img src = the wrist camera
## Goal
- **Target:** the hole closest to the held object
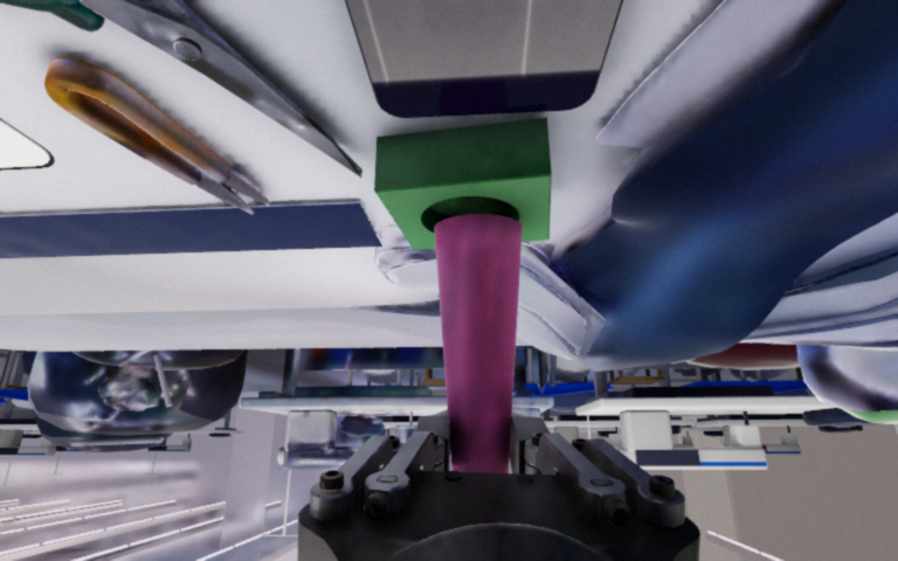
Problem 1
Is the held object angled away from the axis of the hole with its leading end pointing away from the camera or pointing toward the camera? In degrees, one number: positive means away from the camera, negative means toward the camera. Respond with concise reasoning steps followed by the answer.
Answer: If it were straight, the held object would be seen about 66° from end-on
It's seen about 71° from end-on
Its back end leans 71 - 66 = 5° away from the camera, so its leading end points toward the camera
Answer: -5
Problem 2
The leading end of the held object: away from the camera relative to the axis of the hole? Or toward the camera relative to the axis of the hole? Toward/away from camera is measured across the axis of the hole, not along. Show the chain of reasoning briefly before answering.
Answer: Leading end at (478, 228), hole at (470, 219)
Gap along the axis ≈ 2.8 mm
Pushed straight in, it lands at (477, 223)
Its miss has a component of 3.6 px away from the camera
Scale that way ≈ 0.95 px/mm
Offset = 3.6 / 0.95 = 3.8 mm
Answer: Away
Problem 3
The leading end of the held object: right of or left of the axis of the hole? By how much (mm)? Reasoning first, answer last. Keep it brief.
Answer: Leading end at (478, 228), hole at (470, 219)
Gap along the axis ≈ 2.8 mm
Pushed straight in, it lands at (477, 223)
Its miss has a component of 7.7 px right
Scale that way ≈ 2.23 px/mm
Offset = 7.7 / 2.23 = 3.5 mm
Answer: Right, 3.5 mm
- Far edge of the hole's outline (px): (470, 239)
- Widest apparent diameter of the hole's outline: 99 px
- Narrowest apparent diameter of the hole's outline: 43 px
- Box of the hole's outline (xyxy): [421, 196, 519, 239]
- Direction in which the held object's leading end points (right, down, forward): [0.01, -0.98, 0.22]
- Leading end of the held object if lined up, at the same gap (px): (470, 225)
